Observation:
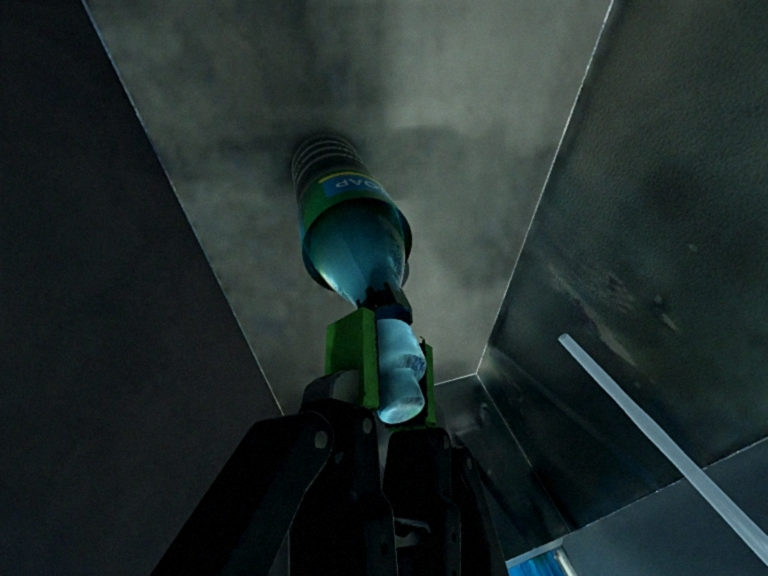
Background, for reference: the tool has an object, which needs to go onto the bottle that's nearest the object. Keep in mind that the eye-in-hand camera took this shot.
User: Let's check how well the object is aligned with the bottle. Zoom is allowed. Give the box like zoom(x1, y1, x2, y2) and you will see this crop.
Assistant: zoom(280, 280, 470, 470)
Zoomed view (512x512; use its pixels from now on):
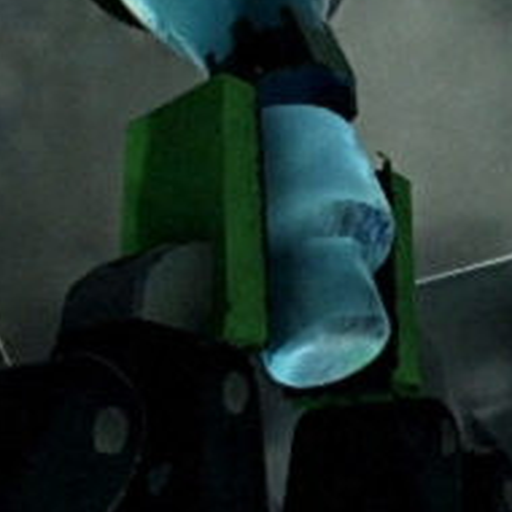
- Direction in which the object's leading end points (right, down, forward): [-0.29, -0.62, 0.73]
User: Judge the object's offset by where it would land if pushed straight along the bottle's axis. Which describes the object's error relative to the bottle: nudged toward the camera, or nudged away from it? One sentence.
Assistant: It's nudged toward the camera.
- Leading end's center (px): (265, 169)
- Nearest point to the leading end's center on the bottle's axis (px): (316, 174)
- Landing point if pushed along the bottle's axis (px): (244, 109)
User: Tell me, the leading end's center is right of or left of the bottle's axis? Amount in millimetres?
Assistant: 8.5 mm left
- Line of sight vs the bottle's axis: 50°
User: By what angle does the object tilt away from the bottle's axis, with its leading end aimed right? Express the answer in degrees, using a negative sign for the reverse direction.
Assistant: -1
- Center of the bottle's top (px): (293, 115)
